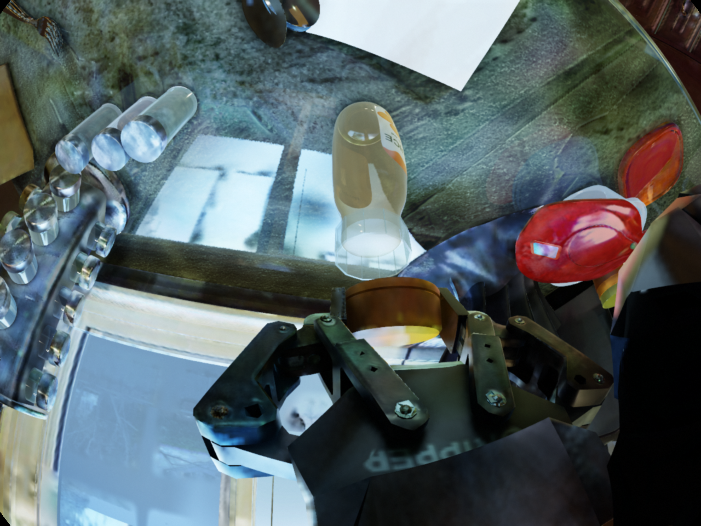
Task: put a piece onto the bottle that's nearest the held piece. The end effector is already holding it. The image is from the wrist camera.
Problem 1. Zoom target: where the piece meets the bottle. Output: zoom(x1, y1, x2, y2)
zoom(280, 180, 490, 390)
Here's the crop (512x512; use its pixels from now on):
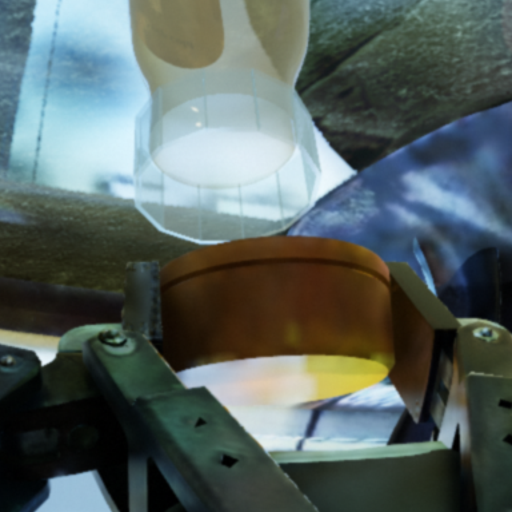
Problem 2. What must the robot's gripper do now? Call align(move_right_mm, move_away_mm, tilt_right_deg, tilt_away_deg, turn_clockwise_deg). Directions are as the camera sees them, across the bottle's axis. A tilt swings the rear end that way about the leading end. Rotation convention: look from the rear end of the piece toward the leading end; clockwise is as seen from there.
align(-8.4, 0.9, 2, -10, 0)
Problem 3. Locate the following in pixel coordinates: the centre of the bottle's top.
[227, 191]
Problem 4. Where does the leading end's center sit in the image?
[270, 282]
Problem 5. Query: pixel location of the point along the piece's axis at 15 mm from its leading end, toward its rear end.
[273, 346]
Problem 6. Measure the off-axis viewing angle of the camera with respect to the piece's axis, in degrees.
69
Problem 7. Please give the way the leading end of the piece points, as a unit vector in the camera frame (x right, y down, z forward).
[0.00, -0.89, 0.46]
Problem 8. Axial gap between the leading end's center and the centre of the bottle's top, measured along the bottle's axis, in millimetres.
27.9 mm
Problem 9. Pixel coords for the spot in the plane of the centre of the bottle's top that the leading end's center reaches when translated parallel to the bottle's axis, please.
[260, 186]
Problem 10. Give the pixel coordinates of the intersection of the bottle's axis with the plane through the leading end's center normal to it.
[233, 287]
